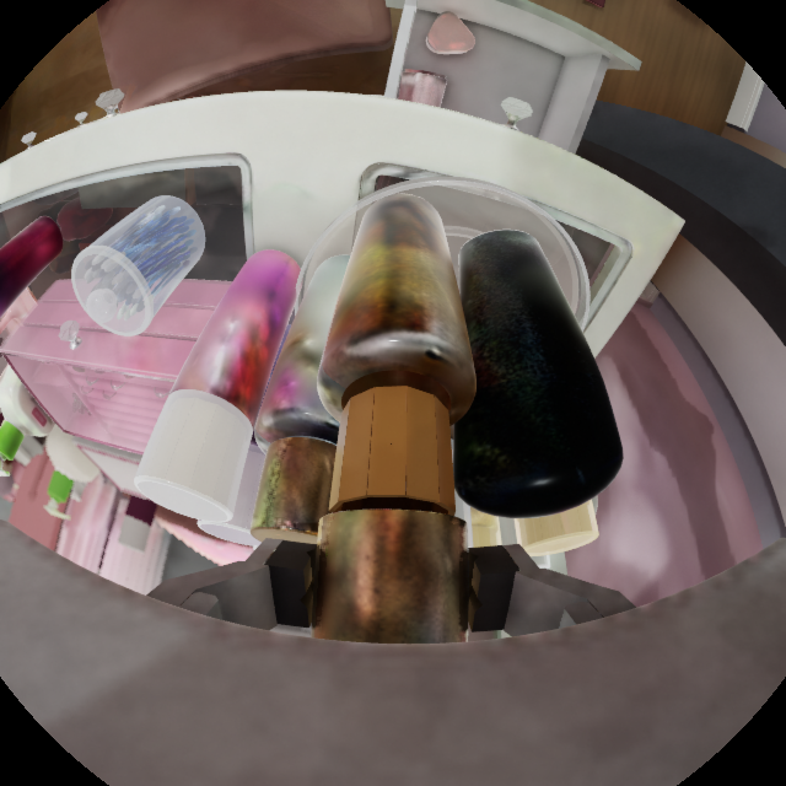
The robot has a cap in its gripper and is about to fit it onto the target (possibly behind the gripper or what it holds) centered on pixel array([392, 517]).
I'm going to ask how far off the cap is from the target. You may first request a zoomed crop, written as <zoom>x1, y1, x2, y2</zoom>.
<zoom>260, 460, 500, 700</zoom>
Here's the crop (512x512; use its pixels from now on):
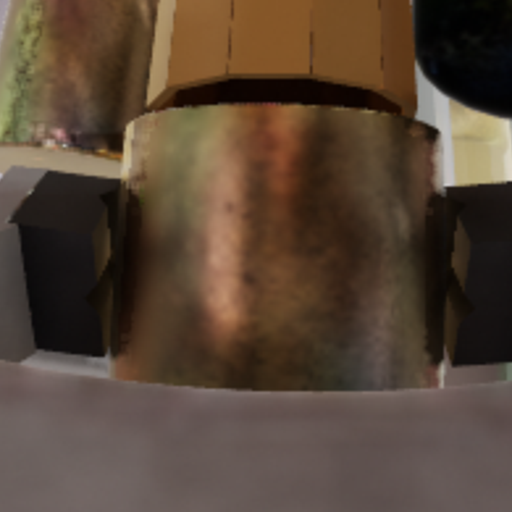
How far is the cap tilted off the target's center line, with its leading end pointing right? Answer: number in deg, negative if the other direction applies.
0
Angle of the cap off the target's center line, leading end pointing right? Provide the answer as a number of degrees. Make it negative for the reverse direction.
0
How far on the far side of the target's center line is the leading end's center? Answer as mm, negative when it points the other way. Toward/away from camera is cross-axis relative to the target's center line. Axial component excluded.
2
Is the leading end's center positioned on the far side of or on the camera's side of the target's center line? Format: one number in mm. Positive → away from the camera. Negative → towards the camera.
2
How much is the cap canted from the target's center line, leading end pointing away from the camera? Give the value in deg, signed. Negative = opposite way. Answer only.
-5
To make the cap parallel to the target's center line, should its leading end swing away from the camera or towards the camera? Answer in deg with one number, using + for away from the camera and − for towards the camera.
5
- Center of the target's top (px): (283, 122)
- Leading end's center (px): (284, 141)
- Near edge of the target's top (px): (283, 73)
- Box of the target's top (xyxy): [147, 74, 416, 156]
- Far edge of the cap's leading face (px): (283, 167)
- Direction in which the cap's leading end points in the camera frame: [0.03, -0.82, 0.57]
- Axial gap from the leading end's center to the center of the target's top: 2 mm
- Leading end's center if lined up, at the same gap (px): (282, 138)
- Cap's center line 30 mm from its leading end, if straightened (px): (279, 376)
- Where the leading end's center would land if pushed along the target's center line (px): (284, 126)
